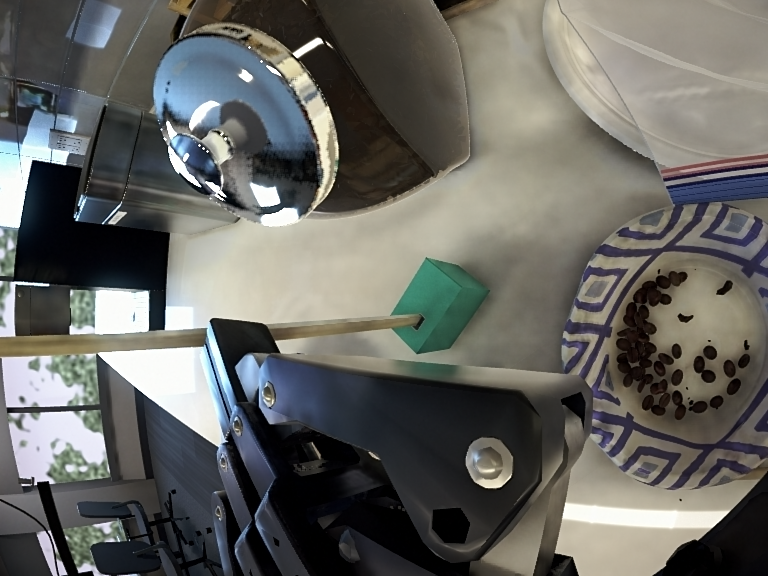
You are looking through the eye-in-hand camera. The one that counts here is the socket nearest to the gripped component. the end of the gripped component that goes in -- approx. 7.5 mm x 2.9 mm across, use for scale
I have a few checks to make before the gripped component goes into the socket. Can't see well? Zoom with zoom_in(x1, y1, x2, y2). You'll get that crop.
zoom_in(350, 270, 450, 370)
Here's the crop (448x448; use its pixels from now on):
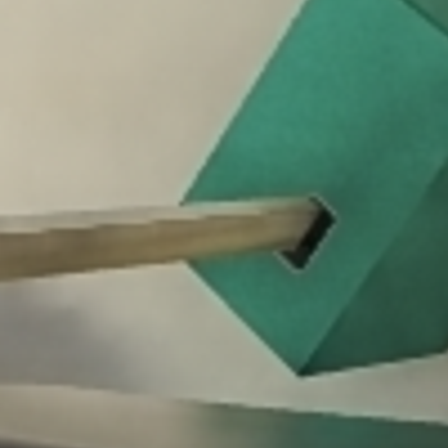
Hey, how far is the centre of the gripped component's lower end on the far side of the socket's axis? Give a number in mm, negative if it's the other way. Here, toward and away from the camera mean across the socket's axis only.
-1.9
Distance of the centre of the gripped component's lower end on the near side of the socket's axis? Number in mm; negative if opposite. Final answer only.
1.9
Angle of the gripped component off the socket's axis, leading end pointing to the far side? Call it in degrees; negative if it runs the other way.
3
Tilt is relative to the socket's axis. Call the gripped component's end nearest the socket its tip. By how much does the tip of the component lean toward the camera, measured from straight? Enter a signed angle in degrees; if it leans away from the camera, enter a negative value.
-3°
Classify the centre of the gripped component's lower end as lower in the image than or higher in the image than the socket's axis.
higher
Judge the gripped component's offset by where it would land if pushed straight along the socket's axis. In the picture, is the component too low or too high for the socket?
It's too high in the picture.
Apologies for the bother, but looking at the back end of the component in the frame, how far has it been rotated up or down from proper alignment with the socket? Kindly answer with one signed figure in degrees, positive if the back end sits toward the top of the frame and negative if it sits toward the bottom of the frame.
-2°
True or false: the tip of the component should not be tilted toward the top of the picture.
True
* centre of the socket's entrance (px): x=305, y=234
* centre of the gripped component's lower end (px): x=301, y=222
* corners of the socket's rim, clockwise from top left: x=311, y=194, x=336, y=218, x=300, y=273, x=275, y=249
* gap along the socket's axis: 4.0 mm
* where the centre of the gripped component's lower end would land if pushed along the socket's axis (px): x=316, y=222
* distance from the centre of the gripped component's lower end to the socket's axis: 2.5 mm
